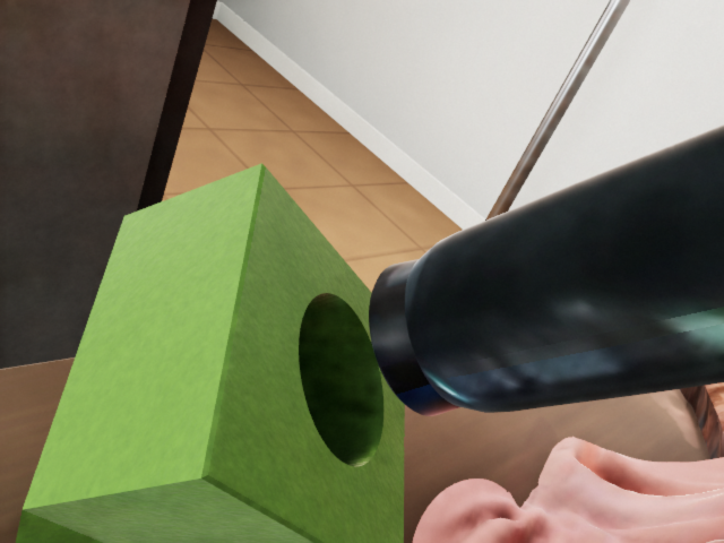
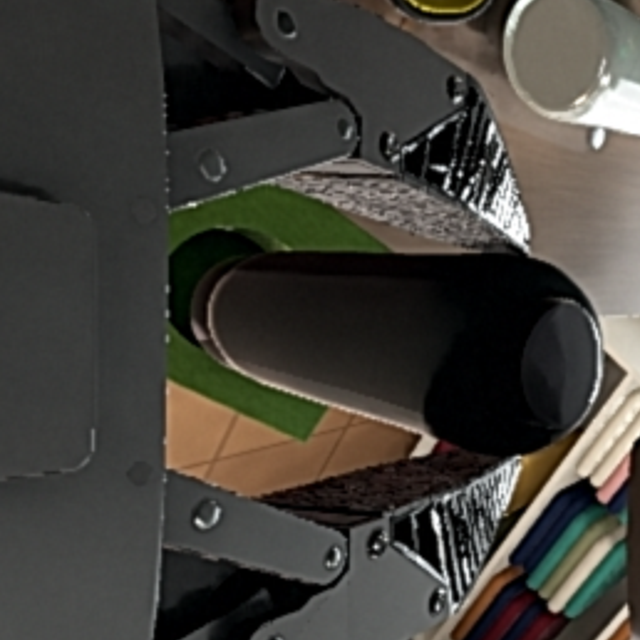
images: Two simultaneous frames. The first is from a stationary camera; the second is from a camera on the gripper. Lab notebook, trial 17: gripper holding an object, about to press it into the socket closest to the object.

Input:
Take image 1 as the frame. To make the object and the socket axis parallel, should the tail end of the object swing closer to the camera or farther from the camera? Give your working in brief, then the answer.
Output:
If it were straight, the object would be seen about 70° from end-on
It's seen about 58° from end-on
Its tail end leans 70 - 58 = 12° closer to the camera, so its leading end points farther from the camera
So: farther
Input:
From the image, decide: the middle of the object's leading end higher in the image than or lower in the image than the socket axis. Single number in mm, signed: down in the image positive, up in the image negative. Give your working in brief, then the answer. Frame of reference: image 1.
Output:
Leading end at (414, 339), socket at (345, 377)
Gap along the axis ≈ 19.7 mm
Pushed straight in, it lands at (342, 356)
Its miss has a component of 21.2 px up in the image
Scale that way ≈ 4.03 px/mm
Offset = 21.2 / 4.03 = 5.3 mm
So: -5.3
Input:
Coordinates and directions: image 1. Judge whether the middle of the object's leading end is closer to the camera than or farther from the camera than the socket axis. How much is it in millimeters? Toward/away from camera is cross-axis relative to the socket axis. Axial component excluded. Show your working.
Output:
Image 1: leading end at (414, 339), socket at (345, 377)
Image 2: leading end at (256, 313), socket at (241, 293)
Let g be the gap along the axis, d the offset away from image 1's camera, and s the offset downward in image 1
s ≈ -5.3 mm
In image 1 it looks 18.1 mm out along the axis: 0.89 g + 0.45 d + 0.01 s = 18.1
In image 2 it looks 4.8 mm out along the axis: 0.25 g - 0.95 d - 0.18 s = 4.8
Solving: g = 19.8 mm, d = 1.2 mm
So: farther, 1.2 mm
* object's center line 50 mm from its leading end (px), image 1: (620, 283)
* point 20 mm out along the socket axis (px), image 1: (419, 360)
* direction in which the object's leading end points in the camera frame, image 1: [-0.78, 0.28, 0.56]
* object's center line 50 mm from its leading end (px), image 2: (352, 329)
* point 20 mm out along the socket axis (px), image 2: (260, 297)
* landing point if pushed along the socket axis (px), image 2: (238, 309)
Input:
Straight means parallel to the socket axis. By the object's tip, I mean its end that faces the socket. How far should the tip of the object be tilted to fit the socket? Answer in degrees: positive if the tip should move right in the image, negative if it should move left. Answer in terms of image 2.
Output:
+11°
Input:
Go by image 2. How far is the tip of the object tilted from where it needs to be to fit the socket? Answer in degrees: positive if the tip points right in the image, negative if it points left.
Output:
-11°
